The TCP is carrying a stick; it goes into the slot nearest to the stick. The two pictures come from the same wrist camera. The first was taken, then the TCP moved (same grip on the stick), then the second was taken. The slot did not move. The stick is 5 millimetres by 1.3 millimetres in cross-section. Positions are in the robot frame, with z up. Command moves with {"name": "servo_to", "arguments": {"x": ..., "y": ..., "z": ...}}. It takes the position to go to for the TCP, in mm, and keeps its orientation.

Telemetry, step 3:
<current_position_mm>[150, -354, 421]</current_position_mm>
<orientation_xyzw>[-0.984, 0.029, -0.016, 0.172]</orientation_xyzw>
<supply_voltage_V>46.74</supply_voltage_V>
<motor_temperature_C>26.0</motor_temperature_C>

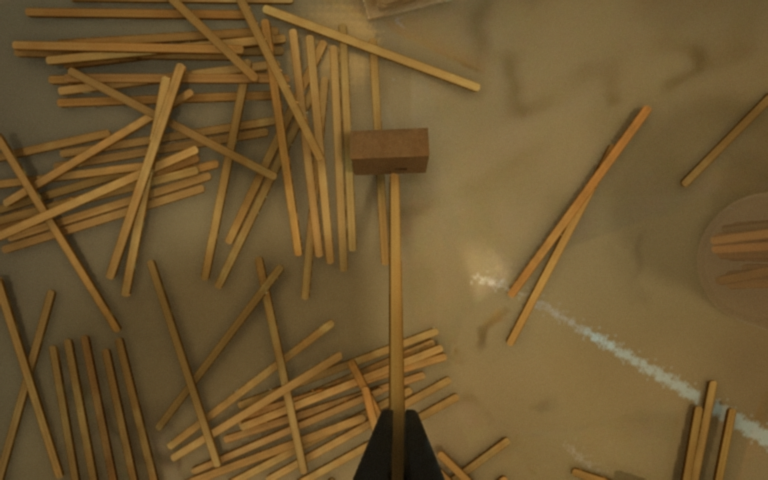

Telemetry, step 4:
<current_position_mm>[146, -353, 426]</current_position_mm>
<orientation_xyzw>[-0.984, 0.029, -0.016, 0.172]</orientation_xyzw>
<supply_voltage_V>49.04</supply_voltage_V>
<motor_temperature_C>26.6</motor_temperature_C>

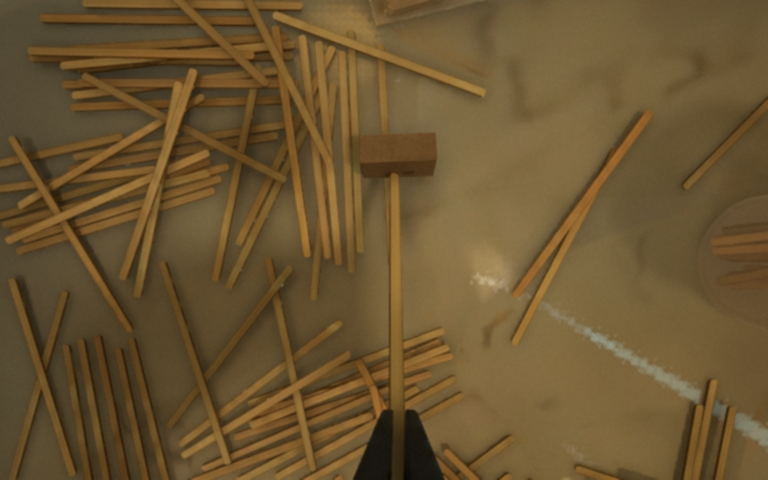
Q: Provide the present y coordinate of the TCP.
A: -353
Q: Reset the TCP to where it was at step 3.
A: {"name": "servo_to", "arguments": {"x": 150, "y": -354, "z": 421}}
